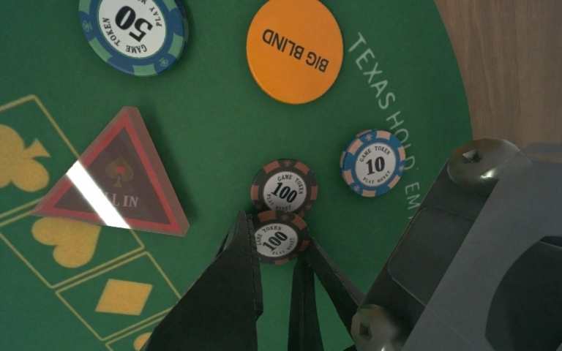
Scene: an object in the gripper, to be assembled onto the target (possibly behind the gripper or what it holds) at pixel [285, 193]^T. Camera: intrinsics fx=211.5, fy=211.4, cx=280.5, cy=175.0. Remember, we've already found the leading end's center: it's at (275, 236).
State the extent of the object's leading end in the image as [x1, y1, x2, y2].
[240, 209, 309, 260]
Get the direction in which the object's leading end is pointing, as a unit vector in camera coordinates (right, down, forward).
[-0.08, -0.47, 0.88]
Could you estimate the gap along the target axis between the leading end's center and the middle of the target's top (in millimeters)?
5.9
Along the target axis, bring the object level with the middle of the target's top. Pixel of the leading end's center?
(273, 231)
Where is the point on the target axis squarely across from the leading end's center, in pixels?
(287, 196)
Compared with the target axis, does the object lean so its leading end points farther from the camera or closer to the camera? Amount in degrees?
11° closer
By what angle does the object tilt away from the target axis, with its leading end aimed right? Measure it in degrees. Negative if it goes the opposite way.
9
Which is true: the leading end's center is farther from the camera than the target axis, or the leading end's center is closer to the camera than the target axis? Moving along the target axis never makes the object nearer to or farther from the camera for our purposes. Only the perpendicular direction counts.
Farther
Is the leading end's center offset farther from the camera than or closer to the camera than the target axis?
Farther
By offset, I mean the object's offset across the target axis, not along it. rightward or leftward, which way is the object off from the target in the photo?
leftward
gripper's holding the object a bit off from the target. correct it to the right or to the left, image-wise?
to the right
